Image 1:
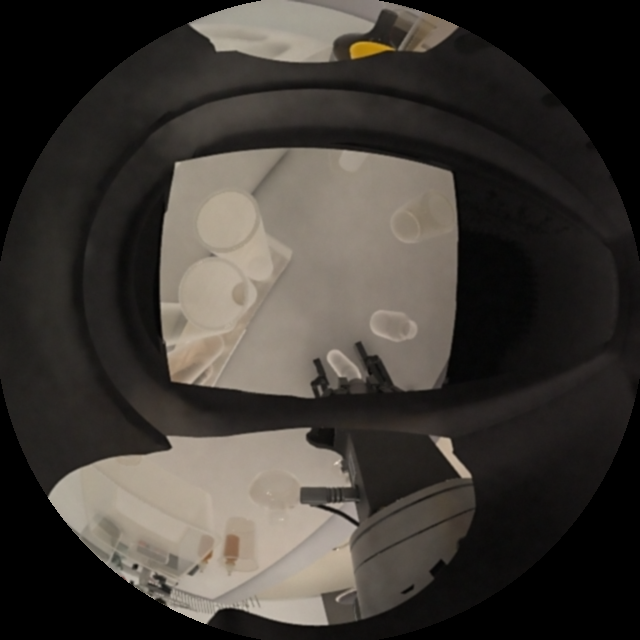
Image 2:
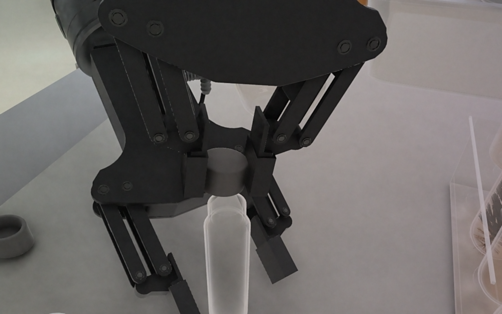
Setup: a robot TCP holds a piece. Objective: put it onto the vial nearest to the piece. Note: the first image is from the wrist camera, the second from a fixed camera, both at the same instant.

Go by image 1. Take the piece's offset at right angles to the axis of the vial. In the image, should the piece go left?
Yes

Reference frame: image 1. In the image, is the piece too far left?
No

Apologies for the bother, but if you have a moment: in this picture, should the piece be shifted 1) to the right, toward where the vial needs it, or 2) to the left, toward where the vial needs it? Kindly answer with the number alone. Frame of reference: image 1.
2

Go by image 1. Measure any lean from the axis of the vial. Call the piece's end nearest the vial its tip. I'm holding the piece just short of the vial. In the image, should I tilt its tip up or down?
Down

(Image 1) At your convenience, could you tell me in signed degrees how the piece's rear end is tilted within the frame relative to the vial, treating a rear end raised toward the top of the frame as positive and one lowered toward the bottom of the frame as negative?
-3°

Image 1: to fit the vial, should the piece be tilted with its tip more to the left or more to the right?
left

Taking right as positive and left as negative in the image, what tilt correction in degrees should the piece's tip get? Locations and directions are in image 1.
-8°

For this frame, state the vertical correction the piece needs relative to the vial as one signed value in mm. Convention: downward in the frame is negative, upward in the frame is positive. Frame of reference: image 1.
+8 mm

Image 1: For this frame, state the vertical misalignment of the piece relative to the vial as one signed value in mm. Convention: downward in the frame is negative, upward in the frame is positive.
-8 mm

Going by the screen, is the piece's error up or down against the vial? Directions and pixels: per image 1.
The error is down on the screen.
